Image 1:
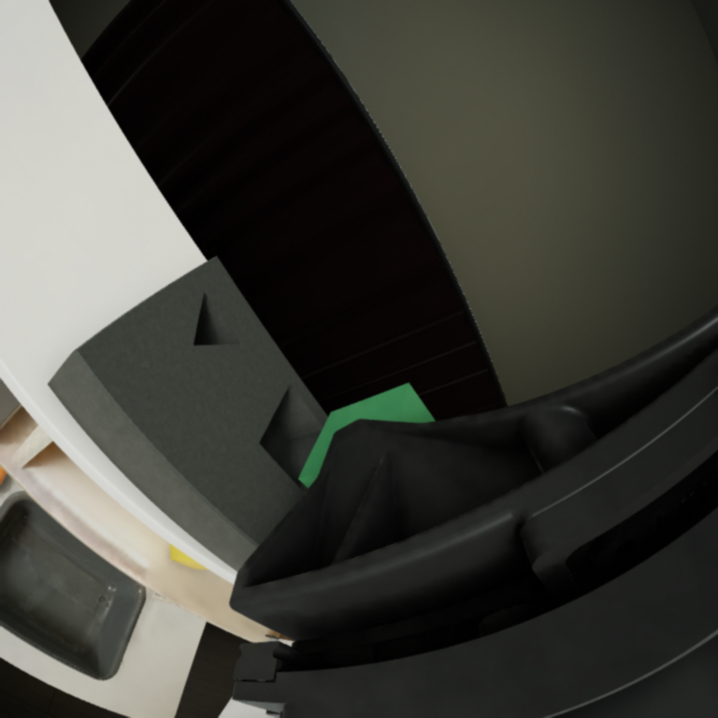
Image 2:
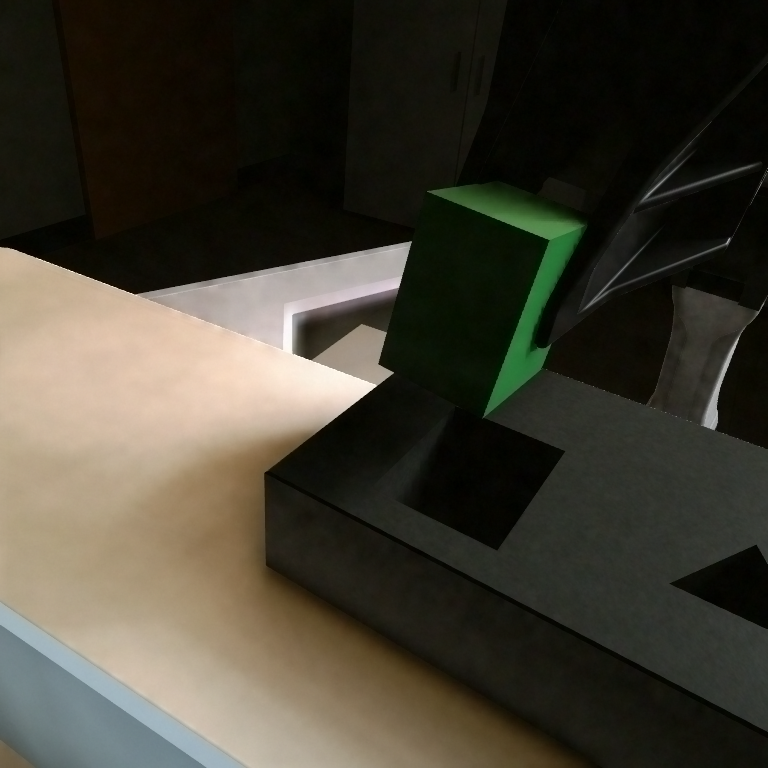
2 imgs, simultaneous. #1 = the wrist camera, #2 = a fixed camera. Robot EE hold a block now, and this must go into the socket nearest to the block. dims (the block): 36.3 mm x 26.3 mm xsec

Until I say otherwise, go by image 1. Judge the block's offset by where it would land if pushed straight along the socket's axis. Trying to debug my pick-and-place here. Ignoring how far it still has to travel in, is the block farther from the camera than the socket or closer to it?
Closer
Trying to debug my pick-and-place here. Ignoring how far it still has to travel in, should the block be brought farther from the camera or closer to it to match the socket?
Farther
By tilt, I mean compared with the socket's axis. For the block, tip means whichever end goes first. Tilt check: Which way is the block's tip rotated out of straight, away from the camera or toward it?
The tip is rotated 10° away from the camera.
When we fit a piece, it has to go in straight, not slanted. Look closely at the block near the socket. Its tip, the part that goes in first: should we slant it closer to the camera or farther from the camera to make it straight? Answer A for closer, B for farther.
A
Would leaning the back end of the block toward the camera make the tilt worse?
Yes
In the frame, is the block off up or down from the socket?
down
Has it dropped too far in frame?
Yes
